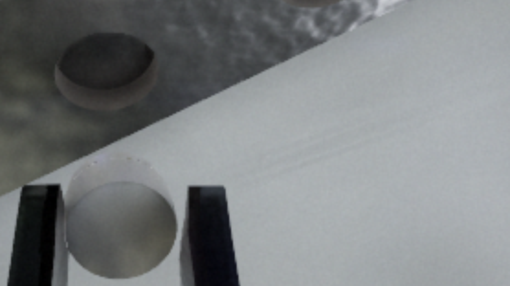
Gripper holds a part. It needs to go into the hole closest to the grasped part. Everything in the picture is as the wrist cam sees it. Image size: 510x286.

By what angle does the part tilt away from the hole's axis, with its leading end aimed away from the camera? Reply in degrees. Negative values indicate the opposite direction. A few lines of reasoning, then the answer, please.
If it were straight, the part would be seen about 53° from end-on
It's seen about 29° from end-on
Its tail end leans 53 - 29 = 24° towards the camera, so its leading end points away from the camera
=> 24
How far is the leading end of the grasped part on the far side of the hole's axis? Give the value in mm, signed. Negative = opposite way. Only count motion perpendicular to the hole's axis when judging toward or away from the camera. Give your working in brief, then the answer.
Leading end at [116, 196], hole at [106, 73]
Gap along the axis ≈ 36.1 mm
Pushed straight in, it lands at [104, 80]
Its miss has a component of 6.5 px away from the camera
Scale that way ≈ 2.99 px/mm
Offset = 6.5 / 2.99 = 2.2 mm
=> 2.2
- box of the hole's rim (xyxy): [54, 32, 158, 110]
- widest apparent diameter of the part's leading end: 100 px
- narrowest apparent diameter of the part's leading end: 89 px
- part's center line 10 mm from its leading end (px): [119, 222]
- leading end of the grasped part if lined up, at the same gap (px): [118, 189]
